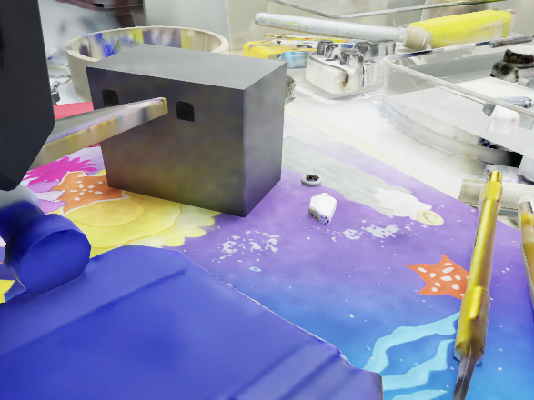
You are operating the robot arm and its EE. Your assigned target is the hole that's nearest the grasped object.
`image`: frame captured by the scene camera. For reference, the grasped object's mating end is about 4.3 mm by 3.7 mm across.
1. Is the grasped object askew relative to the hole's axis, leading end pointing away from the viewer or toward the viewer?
Away
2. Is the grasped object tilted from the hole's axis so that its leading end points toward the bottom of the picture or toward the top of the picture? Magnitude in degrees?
Down, 5 degrees
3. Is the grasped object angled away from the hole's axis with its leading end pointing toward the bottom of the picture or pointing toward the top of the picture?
Down
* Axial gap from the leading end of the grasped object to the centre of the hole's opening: 11 mm
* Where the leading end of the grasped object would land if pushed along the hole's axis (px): [186, 92]
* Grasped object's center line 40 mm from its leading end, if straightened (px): [57, 164]
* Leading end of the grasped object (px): [164, 104]
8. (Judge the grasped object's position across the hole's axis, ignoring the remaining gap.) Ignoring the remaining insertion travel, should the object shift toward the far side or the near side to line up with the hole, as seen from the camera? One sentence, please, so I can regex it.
It should shift toward the far side.
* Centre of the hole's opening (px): [185, 111]
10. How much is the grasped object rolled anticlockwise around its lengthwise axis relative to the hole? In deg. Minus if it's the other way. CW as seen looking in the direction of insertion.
2
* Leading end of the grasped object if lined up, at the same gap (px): [163, 124]
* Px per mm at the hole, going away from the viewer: 3.0
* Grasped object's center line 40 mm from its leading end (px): [69, 134]
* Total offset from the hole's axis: 5 mm
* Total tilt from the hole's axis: 11 degrees
